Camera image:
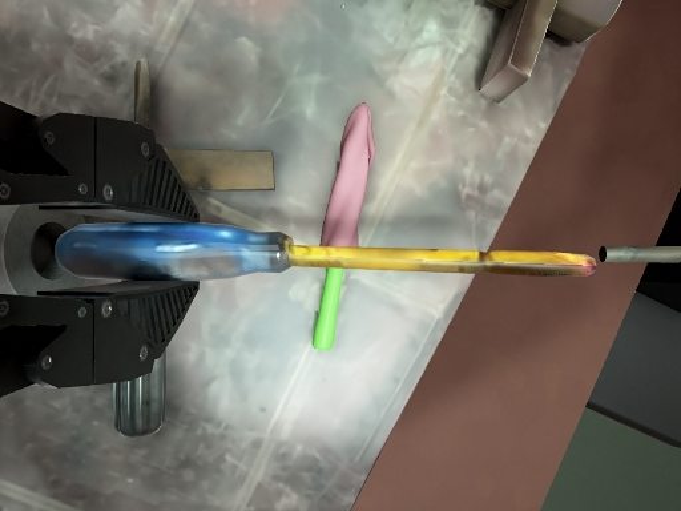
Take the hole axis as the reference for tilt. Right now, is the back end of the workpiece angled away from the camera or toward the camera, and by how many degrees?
Away from the camera, 2 degrees
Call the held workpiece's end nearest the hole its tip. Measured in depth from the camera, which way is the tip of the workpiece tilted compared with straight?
Toward the camera
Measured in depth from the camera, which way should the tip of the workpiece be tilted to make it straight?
Away from the camera
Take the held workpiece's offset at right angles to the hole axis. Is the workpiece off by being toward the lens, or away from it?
Toward the lens, 4.3 mm.
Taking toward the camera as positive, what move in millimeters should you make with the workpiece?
-4.3 mm
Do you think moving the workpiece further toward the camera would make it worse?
Yes
